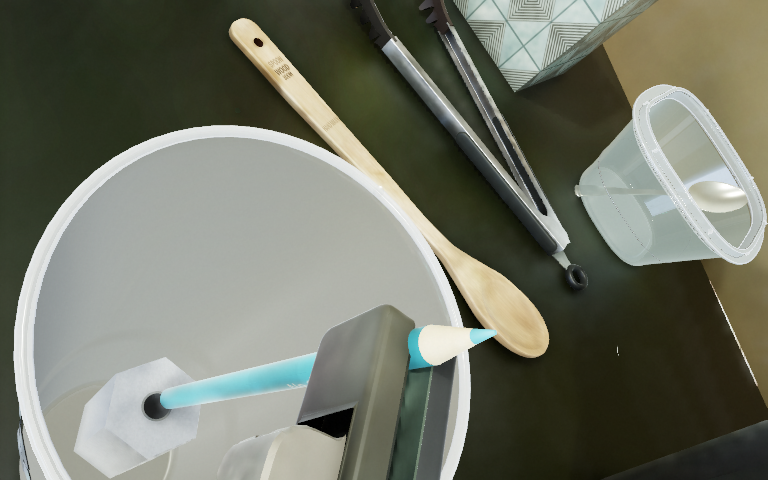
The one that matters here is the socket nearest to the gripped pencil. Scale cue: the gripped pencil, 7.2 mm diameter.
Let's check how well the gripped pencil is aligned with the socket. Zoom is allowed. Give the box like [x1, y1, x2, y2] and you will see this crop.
[110, 340, 210, 440]
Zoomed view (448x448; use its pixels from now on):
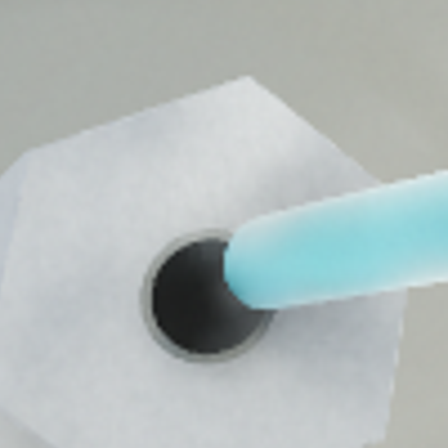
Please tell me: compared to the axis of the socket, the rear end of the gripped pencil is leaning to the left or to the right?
right
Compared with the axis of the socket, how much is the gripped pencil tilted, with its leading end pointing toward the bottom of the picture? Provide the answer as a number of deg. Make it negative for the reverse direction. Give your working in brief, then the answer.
Leading end at [265, 262]
30 mm back along its center line: [413, 232]
If it were straight, that would be at [395, 171]
The difference has a component of 55.9 px toward the bottom of the picture
At about 14.39 px/mm, that's 55.9 / 14.39 = 3.9 mm
Its rear end leans asin(3.9 / 30) = 7° that way, so its leading end points toward the top of the picture
So: -7
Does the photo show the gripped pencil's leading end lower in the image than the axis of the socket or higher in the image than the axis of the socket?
higher
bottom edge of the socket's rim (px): [199, 354]
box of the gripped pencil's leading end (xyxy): [218, 215, 311, 310]
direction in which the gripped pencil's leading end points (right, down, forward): [-0.61, 0.27, 0.75]
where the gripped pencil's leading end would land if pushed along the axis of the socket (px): [232, 286]
